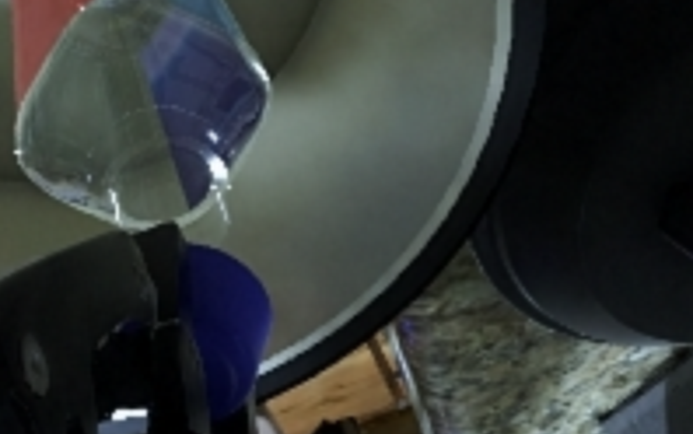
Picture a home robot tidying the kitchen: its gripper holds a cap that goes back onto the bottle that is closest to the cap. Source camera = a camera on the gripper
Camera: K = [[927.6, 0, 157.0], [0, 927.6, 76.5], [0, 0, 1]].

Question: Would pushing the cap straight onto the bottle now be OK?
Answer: Not yet. Swing the cap's rear end 24° right and 6° to the far side, pivoting on its leading end. Then slide it straight on.
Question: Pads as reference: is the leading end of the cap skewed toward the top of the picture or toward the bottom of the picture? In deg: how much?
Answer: Hard to tell from this view: probably between 15° up and 42° down. A closer look or another angle would help.
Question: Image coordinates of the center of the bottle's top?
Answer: [174, 227]
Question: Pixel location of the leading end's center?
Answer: [196, 303]
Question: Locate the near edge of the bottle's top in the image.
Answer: [162, 183]
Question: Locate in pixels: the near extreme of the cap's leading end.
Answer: [182, 241]
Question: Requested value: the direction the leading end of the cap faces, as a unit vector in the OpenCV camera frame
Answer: [0.27, -0.45, 0.85]
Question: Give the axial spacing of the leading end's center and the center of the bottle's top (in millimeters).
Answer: 25.7
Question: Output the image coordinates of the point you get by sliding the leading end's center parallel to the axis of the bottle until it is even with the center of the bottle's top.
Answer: [175, 228]
